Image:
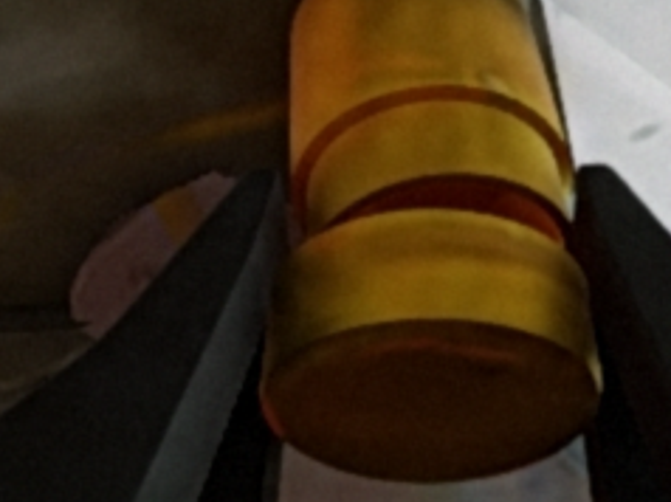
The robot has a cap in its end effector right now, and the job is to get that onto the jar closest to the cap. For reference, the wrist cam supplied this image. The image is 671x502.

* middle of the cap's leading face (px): (429, 310)
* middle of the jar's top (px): (443, 269)
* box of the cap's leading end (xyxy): [270, 209, 588, 391]
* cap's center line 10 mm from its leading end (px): (430, 403)
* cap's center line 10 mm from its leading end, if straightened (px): (441, 398)
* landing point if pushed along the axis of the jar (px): (426, 284)
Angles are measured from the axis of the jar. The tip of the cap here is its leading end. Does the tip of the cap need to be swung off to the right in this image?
No.
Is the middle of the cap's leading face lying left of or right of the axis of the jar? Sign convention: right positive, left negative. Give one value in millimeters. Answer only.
-1.8
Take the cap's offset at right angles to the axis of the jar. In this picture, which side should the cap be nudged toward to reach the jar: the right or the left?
It should be nudged toward the right.
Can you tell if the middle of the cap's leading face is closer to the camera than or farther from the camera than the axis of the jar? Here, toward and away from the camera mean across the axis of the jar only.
farther
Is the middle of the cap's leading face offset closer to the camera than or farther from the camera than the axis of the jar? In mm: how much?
farther, 1.8 mm
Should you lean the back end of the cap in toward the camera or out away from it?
toward
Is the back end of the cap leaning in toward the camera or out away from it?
away
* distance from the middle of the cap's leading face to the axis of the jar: 2.5 mm
